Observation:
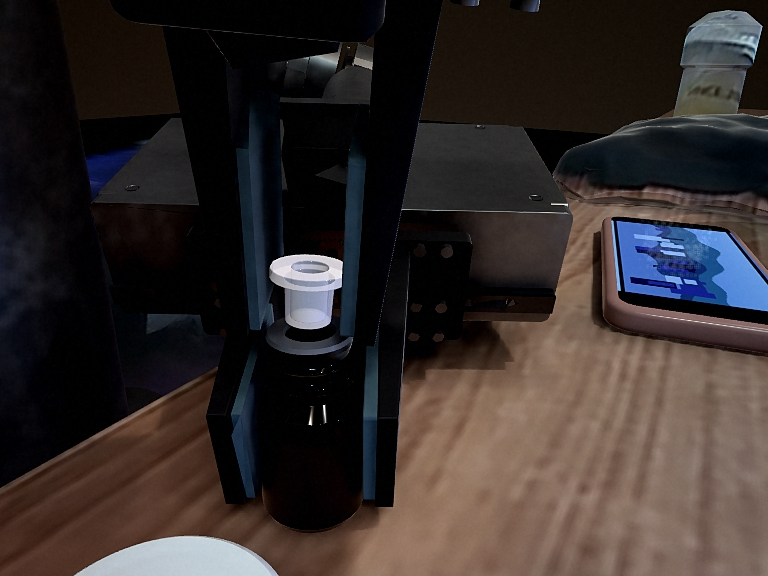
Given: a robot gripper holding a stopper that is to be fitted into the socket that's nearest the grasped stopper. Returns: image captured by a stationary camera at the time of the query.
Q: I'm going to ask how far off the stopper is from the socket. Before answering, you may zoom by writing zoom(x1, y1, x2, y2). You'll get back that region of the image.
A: zoom(230, 240, 360, 370)
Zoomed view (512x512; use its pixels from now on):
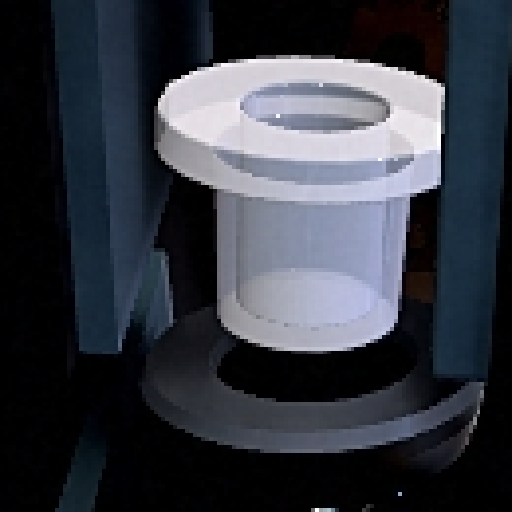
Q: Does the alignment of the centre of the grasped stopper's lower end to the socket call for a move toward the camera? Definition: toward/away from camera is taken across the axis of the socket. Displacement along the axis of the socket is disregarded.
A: yes
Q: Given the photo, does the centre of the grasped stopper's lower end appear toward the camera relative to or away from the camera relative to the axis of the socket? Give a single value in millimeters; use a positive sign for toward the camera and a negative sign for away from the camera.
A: -1.8
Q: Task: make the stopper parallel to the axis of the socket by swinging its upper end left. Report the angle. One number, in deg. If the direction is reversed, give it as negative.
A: +3
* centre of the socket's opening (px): x=314, y=355
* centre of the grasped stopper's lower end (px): x=307, y=314
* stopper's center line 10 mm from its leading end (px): x=314, y=147
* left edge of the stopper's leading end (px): x=215, y=312
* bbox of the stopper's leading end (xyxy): [216, 278, 398, 353]
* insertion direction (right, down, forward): [-0.03, 0.93, 0.37]
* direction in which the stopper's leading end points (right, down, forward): [-0.08, 0.93, 0.36]
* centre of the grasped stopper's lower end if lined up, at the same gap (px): x=314, y=327
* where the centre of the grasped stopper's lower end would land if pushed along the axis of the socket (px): x=308, y=341
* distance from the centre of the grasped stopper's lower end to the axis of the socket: 1.8 mm
